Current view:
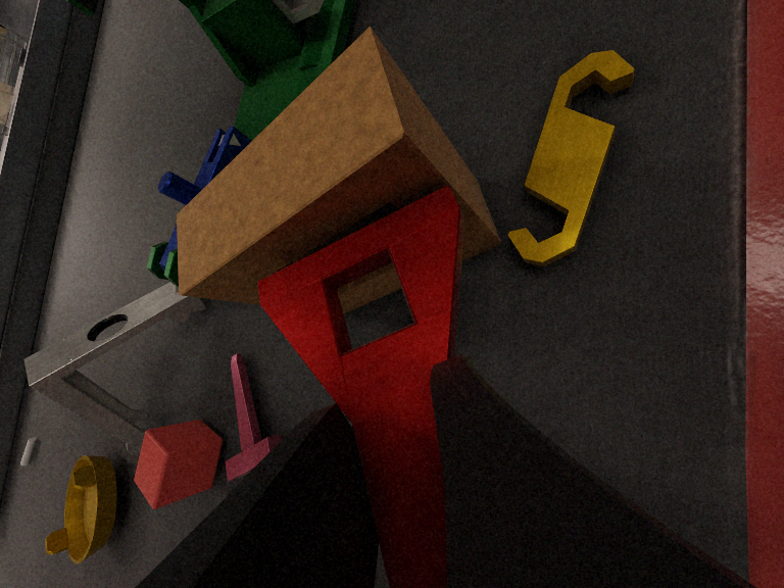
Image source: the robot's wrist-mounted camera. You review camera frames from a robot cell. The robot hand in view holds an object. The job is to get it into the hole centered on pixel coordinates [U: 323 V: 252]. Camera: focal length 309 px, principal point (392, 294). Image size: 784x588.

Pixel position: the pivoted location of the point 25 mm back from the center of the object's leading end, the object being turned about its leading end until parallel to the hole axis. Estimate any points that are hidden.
(371, 327)
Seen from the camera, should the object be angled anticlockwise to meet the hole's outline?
Yes
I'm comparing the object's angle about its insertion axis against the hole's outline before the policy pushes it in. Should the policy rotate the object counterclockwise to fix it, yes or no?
Yes.
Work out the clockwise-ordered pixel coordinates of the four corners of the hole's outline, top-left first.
(255, 284), (389, 201), (406, 213), (276, 288)
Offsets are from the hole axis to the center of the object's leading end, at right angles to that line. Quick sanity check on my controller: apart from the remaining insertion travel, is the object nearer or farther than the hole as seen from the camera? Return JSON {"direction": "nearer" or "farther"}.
{"direction": "nearer"}
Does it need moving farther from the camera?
Yes.
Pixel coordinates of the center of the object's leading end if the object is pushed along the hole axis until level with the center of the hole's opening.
(347, 222)
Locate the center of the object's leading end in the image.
(352, 242)
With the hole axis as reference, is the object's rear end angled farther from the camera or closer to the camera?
closer
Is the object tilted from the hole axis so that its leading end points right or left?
left
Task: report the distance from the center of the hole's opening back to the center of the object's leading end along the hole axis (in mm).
6.7
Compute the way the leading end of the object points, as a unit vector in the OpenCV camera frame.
[-0.29, -0.85, 0.43]
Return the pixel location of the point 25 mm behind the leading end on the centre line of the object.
(376, 321)
